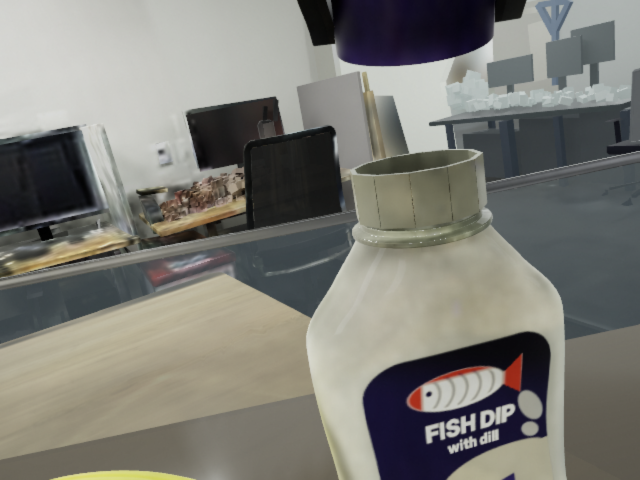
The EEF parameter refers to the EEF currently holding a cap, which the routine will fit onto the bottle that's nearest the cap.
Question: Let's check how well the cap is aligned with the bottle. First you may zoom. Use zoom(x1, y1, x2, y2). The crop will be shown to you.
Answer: zoom(310, 0, 600, 290)
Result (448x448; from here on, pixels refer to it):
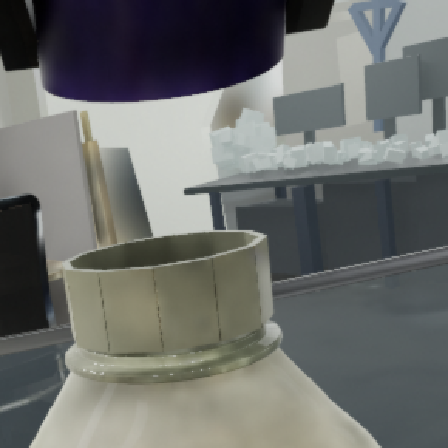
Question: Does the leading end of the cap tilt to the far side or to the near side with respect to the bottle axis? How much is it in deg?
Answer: 16 deg to the far side
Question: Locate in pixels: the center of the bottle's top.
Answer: (160, 249)
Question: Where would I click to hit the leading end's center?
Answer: (161, 67)
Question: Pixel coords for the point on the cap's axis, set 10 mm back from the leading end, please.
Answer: (157, 4)
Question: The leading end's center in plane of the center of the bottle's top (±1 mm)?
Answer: no
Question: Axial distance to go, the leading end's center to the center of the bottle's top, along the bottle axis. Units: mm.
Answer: 30.4 mm
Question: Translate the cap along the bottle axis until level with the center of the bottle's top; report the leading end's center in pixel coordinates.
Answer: (181, 245)
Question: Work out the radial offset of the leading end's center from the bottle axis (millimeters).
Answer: 3.8
